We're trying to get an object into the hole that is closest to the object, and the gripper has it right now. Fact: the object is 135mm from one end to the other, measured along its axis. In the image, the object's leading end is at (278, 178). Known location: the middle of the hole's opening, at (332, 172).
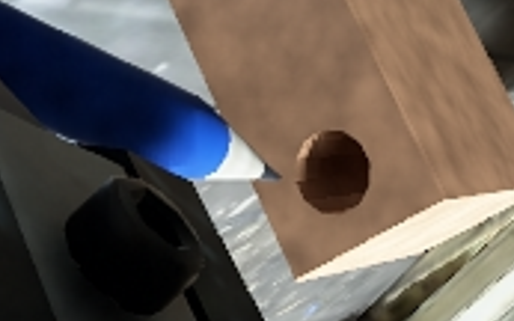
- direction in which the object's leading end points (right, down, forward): [0.58, 0.30, 0.76]
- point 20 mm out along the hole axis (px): (226, 182)
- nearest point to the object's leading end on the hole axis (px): (279, 177)
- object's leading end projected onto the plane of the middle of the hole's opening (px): (331, 173)
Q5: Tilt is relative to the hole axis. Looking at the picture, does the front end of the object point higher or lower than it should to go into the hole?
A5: lower
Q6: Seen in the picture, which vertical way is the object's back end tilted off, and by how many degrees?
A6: Up, 17°
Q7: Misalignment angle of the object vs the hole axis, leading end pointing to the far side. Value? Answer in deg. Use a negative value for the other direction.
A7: -4
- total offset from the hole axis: 0.1 mm
